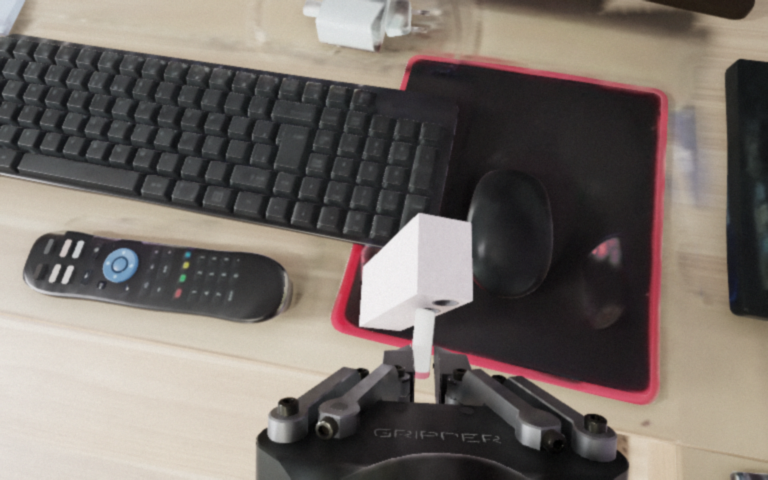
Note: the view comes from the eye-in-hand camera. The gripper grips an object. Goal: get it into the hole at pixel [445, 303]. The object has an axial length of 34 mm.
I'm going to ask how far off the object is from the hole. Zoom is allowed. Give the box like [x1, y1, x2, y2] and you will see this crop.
[380, 290, 500, 410]
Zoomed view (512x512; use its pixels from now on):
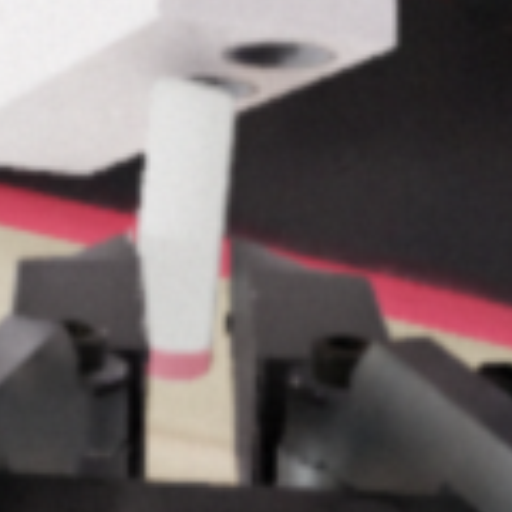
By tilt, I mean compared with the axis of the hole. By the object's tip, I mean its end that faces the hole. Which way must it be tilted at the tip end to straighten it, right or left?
left
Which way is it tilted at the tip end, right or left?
right
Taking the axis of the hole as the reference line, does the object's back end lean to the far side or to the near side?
far side
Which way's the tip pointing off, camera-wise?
Toward the camera.
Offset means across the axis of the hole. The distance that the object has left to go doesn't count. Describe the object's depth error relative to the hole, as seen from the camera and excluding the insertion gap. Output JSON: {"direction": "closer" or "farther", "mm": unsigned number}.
{"direction": "farther", "mm": 6}
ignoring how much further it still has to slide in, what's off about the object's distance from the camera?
it's too far
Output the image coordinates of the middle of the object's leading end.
[195, 81]
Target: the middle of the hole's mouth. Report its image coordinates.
[278, 55]
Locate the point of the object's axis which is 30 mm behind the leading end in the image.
[169, 340]
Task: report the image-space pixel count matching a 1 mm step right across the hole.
8.8
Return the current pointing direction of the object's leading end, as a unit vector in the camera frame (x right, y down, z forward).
[0.11, -0.99, 0.10]
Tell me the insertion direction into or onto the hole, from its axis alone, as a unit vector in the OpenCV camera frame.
[0.05, -0.93, 0.36]
